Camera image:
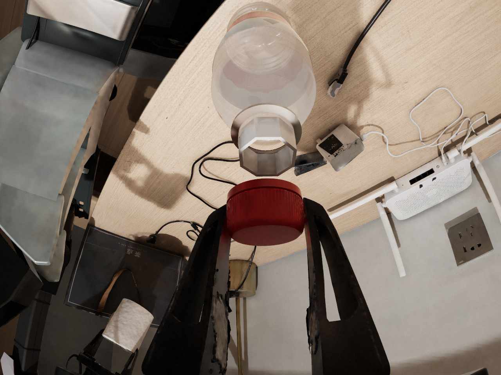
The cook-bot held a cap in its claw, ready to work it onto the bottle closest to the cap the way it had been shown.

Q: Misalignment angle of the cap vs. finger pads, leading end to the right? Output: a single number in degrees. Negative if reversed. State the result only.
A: -1
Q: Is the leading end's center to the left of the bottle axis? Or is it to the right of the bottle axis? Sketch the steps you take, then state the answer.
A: Leading end at [264, 197], bottle at [267, 158]
Gap along the axis ≈ 14.0 mm
Pushed straight on, it lands at [263, 171]
Its miss has a component of 4.8 px to the left
Scale that way ≈ 2.31 px/mm
Offset = 4.8 / 2.31 = 2.1 mm
So: Left
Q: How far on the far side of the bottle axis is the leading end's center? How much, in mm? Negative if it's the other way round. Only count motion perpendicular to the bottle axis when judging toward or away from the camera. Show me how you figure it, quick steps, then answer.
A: Leading end at [264, 197], bottle at [267, 158]
Gap along the axis ≈ 14.0 mm
Pushed straight on, it lands at [263, 171]
Its miss has a component of 13.1 px further from the camera
Scale that way ≈ 1.54 px/mm
Offset = 13.1 / 1.54 = 8.5 mm
So: 8.5
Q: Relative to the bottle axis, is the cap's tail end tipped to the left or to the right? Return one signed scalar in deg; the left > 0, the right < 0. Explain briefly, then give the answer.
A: Leading end at [264, 197]
10 mm back along its center line: [265, 220]
If it were straight, that would be at [264, 218]
The difference has a component of 0.4 px to the right
At about 2.55 px/mm, that's 0.4 / 2.55 = 0.2 mm
Its tail end leans asin(0.2 / 10) = 1° that way, so its leading end points to the left
So: -1
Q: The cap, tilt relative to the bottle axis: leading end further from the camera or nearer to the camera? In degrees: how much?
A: Nearer, 8 degrees
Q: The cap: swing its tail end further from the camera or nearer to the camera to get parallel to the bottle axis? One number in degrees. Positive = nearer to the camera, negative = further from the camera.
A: 8
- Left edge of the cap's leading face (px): [227, 199]
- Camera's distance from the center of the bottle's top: 10.4 cm
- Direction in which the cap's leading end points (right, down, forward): [-0.02, -0.87, 0.49]
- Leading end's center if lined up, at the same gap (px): [269, 184]
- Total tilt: 8 degrees
